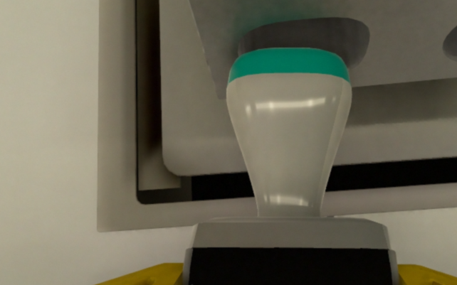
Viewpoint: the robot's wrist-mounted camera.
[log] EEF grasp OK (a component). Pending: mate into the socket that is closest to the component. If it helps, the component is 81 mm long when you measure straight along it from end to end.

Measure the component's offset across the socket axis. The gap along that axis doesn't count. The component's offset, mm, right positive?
-3.8 mm

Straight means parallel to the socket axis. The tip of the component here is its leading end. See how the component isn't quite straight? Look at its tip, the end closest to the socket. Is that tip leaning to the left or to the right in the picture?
Right
